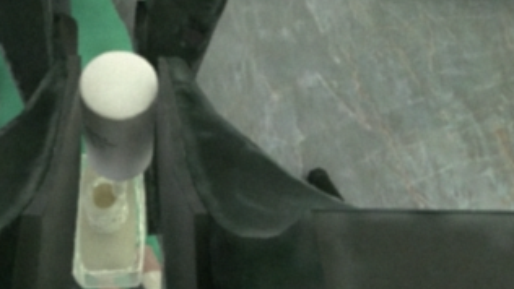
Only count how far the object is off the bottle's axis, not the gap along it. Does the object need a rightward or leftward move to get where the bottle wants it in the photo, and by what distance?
Leftward, 4.1 mm

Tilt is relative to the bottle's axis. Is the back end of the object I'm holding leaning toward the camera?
No.

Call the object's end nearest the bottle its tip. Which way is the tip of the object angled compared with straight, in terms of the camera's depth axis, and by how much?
Toward the camera, 3°
